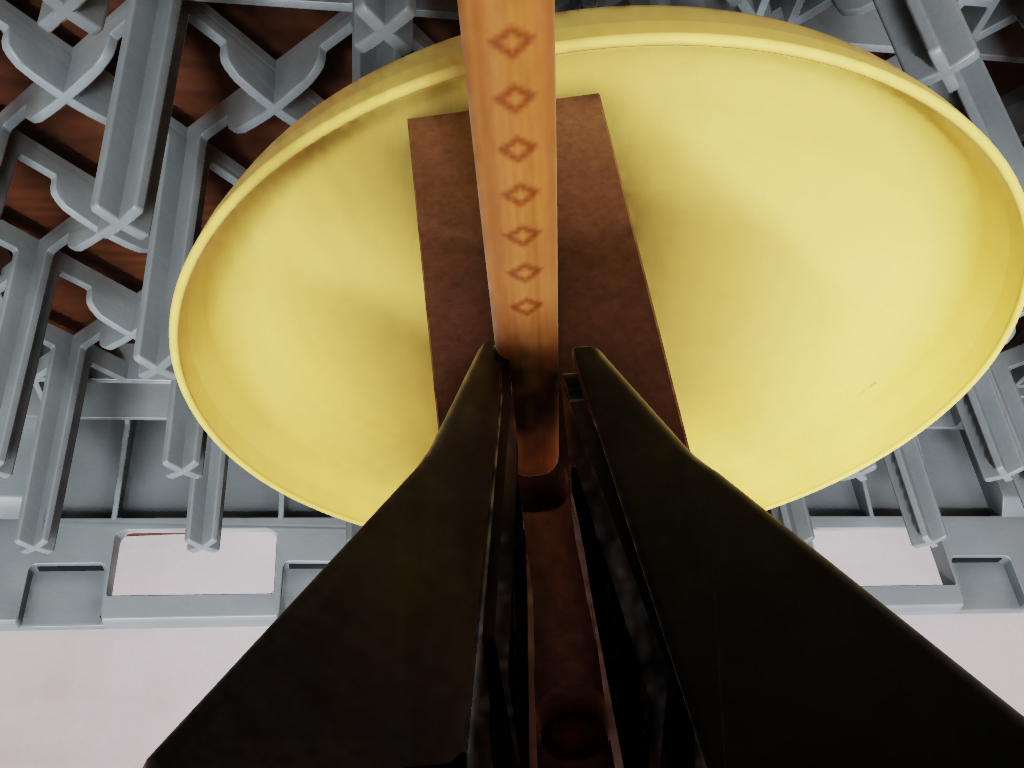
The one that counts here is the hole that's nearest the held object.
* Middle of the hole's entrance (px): [536, 483]
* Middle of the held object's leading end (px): [533, 457]
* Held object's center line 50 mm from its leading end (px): [519, 216]
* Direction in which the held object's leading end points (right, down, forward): [0.05, 0.54, 0.84]
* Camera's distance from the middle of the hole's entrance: 14.6 cm
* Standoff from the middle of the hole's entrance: 3.1 mm
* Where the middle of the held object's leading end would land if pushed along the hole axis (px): [534, 467]
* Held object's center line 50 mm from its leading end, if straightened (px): [511, 217]
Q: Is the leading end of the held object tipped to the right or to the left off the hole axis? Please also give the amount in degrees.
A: Left, 1°
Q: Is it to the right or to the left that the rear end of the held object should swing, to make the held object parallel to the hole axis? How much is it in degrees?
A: Left, 1°
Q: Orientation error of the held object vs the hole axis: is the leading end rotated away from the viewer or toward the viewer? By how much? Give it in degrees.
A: 0°
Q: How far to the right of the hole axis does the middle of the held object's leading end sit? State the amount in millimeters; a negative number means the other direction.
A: -0.1
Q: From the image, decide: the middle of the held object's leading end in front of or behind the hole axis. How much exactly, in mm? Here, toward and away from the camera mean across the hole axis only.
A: Behind, 2.5 mm
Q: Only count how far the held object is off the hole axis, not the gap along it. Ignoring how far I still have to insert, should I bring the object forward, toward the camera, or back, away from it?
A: I should bring it forward.
